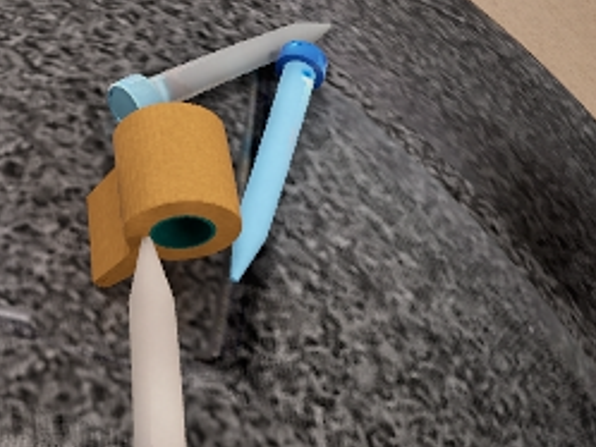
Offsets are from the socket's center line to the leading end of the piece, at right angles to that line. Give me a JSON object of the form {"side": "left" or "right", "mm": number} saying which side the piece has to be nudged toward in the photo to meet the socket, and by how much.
{"side": "right", "mm": 11.2}
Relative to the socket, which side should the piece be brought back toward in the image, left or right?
Right
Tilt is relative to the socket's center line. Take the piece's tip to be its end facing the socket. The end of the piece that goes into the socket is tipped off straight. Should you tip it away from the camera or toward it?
toward
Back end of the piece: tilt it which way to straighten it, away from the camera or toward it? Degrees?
Away from the camera, 5°
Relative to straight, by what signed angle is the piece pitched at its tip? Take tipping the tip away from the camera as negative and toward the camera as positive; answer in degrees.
-5°
